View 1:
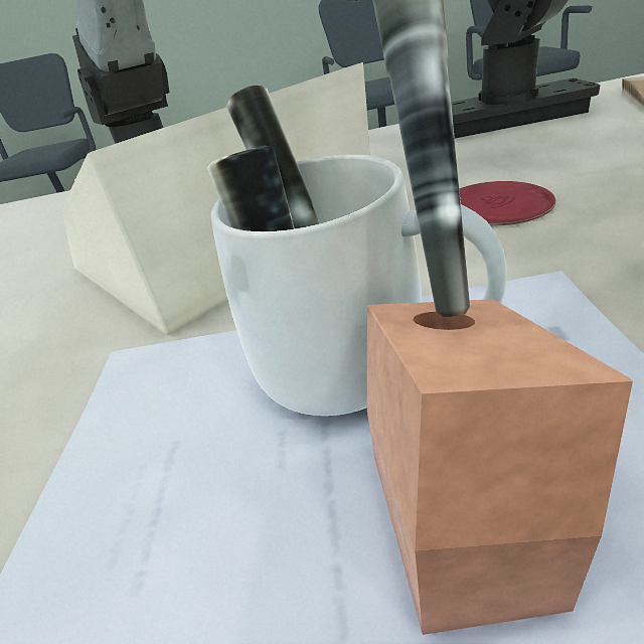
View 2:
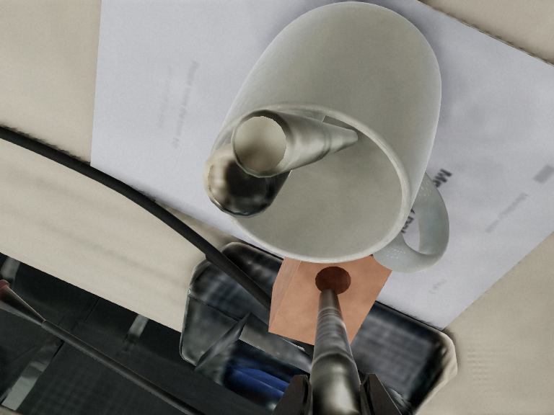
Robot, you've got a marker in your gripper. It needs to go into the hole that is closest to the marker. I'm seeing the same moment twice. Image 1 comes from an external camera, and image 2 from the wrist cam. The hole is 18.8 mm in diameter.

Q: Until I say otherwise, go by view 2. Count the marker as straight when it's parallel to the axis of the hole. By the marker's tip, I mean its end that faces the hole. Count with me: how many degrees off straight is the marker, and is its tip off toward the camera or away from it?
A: 17 degrees, away from the camera.
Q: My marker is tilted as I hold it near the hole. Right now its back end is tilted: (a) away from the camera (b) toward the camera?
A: b
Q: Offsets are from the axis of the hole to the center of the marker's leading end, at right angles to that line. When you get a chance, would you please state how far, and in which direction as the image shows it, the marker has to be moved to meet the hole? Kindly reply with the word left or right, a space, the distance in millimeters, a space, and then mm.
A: right 3.0 mm
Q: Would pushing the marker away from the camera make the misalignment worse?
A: Yes
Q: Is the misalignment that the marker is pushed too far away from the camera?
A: Yes
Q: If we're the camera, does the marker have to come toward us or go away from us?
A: toward us
